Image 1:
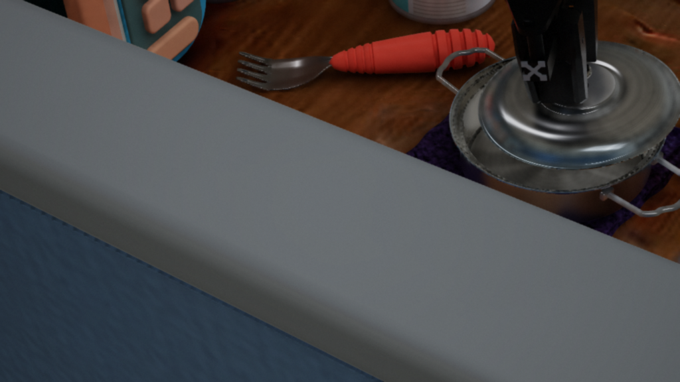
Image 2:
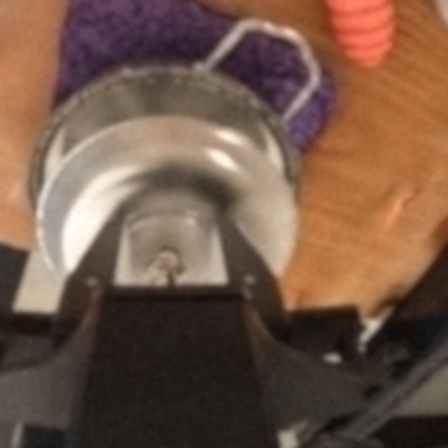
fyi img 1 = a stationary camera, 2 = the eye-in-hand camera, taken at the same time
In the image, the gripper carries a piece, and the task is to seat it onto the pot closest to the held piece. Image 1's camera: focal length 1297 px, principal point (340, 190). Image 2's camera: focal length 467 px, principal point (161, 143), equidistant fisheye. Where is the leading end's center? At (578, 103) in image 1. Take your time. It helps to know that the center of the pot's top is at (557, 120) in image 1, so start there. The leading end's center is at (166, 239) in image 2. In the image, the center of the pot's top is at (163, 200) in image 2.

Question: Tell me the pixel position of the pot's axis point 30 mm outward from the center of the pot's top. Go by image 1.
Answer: (560, 71)

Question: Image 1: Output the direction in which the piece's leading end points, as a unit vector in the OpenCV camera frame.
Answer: [0.18, 0.73, 0.67]

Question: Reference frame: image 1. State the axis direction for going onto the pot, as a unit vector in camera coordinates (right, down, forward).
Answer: [0.08, 0.72, 0.69]

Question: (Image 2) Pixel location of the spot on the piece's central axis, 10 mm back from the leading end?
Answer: (166, 256)

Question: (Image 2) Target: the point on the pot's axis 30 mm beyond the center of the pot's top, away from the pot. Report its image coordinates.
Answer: (163, 255)

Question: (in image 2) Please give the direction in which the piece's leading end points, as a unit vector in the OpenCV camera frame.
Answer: [0.01, -0.40, 0.91]

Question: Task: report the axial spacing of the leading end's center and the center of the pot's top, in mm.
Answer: 11.4

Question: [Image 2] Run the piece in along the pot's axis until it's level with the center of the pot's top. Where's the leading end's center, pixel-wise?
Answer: (166, 219)

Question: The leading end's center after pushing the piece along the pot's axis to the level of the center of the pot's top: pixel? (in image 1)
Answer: (577, 121)

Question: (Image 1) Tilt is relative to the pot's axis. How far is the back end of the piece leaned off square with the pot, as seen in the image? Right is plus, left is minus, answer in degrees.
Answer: -6°

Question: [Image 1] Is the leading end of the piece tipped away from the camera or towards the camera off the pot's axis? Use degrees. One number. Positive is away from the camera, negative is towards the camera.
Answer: 0
